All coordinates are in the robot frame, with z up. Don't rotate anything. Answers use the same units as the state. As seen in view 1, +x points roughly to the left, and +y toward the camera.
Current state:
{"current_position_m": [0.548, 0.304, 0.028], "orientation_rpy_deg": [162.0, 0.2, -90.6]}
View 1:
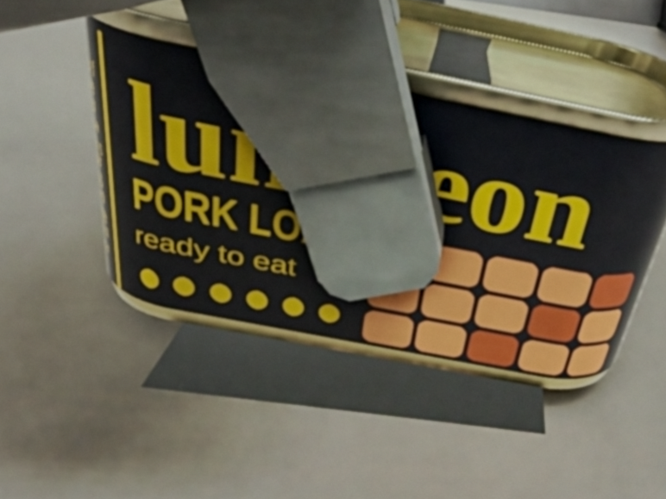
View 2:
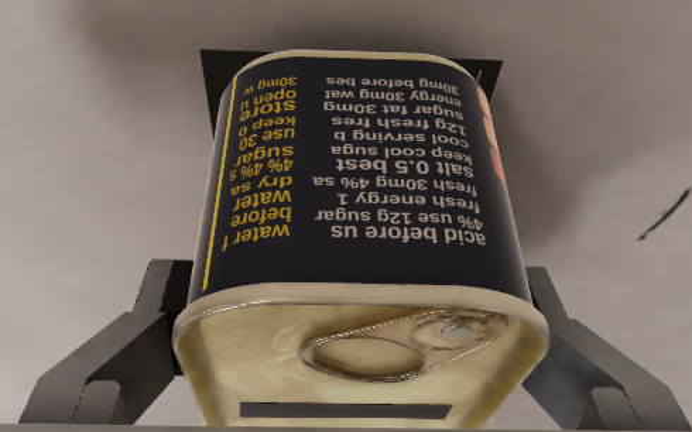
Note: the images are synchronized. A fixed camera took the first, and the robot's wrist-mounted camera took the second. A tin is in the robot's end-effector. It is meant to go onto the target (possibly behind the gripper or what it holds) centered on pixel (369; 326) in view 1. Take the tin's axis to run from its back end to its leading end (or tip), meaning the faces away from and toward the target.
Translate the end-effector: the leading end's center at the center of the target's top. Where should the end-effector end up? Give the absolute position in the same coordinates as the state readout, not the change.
[0.549, 0.304, 0.021]
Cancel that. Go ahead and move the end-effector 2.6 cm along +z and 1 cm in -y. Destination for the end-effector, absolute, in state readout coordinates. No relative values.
[0.548, 0.294, 0.054]
